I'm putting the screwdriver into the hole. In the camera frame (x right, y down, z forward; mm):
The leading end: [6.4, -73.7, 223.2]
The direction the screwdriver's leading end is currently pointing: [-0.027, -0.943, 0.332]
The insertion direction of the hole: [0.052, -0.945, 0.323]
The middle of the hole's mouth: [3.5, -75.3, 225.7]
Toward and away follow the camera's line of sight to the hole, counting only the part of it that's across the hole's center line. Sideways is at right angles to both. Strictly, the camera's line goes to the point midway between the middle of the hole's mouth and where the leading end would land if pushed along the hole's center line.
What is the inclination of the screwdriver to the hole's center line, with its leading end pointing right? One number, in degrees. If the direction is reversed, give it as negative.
-5

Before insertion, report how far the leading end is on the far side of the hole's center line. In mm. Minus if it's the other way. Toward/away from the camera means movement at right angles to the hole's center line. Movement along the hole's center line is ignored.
-2.0

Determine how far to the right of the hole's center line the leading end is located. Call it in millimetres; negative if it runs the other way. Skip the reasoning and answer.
3.0

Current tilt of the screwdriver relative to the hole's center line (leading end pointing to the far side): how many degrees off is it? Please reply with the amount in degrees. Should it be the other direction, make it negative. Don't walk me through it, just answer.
1
